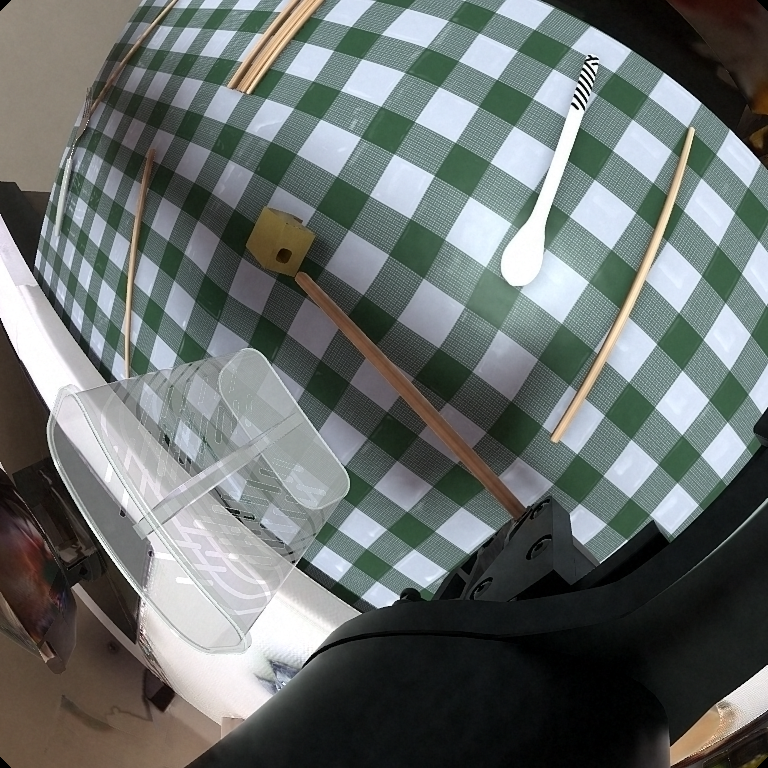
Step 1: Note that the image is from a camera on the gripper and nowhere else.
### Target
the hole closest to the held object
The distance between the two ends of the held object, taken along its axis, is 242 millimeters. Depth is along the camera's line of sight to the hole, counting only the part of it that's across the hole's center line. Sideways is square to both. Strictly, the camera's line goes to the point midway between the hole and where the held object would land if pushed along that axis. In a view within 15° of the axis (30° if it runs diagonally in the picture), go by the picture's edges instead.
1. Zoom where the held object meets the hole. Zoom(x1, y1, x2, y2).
zoom(250, 230, 350, 330)
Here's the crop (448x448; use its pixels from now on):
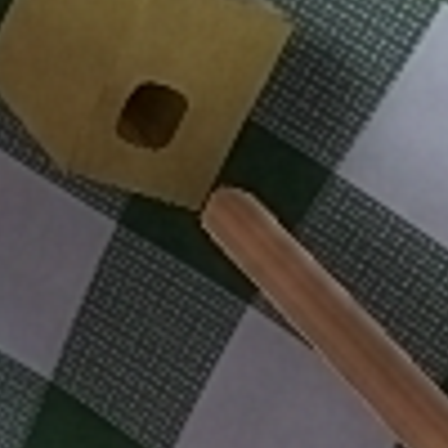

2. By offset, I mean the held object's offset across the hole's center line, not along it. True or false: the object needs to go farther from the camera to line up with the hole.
False

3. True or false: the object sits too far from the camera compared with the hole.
True

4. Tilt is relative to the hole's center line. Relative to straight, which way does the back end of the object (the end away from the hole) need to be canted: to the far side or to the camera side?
Camera side

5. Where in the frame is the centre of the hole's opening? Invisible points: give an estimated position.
(152, 116)

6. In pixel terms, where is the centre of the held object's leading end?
(221, 205)

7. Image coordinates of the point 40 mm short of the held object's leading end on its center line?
(408, 403)

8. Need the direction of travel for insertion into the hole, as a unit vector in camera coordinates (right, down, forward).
[-0.56, -0.62, 0.55]

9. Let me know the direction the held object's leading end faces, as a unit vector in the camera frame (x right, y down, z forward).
[-0.63, -0.69, 0.36]

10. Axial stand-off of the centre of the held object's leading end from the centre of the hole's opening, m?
0.0208 m

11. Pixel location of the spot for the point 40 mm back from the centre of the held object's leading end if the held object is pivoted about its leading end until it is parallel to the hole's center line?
(374, 362)

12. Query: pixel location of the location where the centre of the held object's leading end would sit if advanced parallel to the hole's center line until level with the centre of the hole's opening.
(159, 141)
